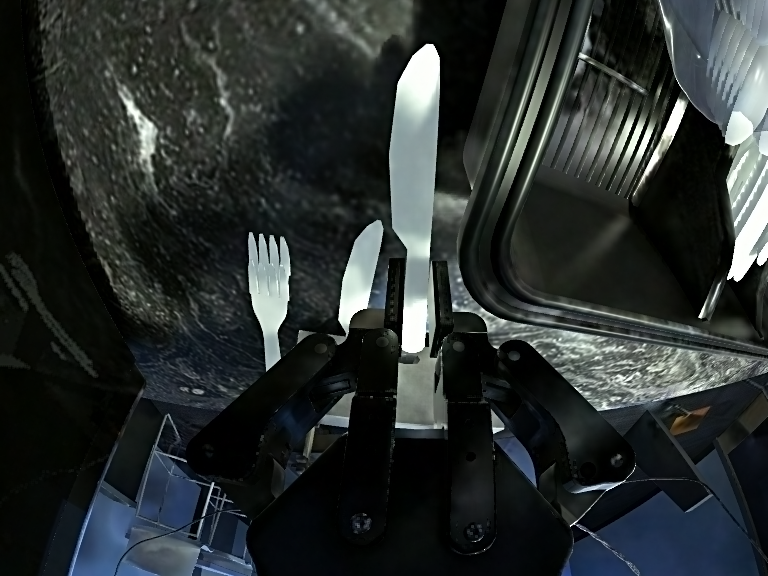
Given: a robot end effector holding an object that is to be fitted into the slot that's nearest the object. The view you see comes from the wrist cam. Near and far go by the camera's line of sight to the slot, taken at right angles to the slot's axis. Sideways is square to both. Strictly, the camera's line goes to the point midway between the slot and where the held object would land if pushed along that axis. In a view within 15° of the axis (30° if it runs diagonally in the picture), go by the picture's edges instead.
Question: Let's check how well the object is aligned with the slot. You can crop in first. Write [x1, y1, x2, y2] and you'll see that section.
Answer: [360, 270, 470, 380]
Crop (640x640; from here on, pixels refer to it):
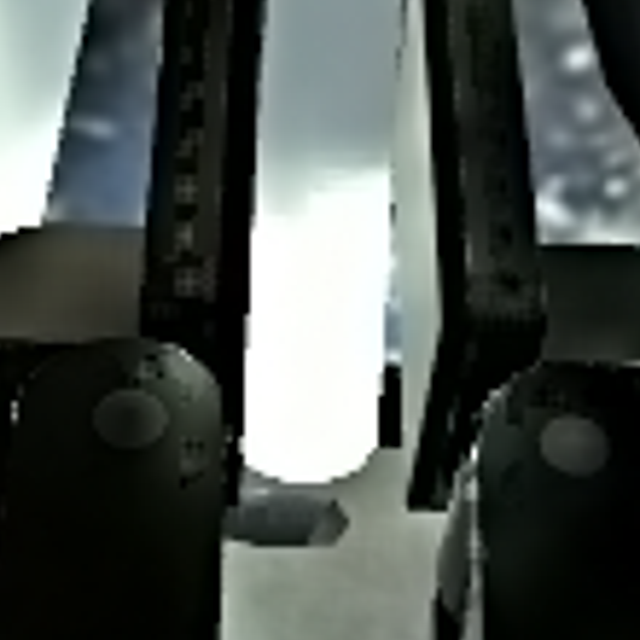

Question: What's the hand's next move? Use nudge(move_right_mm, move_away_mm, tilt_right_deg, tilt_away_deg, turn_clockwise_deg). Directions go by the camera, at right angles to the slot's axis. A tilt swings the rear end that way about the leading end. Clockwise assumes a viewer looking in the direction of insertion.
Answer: nudge(-1.5, -1.0, 16, -7, 0)
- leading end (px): [305, 476]
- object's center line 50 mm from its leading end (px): [316, 77]
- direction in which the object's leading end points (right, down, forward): [0.04, 0.73, 0.68]
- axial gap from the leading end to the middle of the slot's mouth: 10.7 mm
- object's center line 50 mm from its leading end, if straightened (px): [453, 209]
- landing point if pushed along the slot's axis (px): [281, 518]
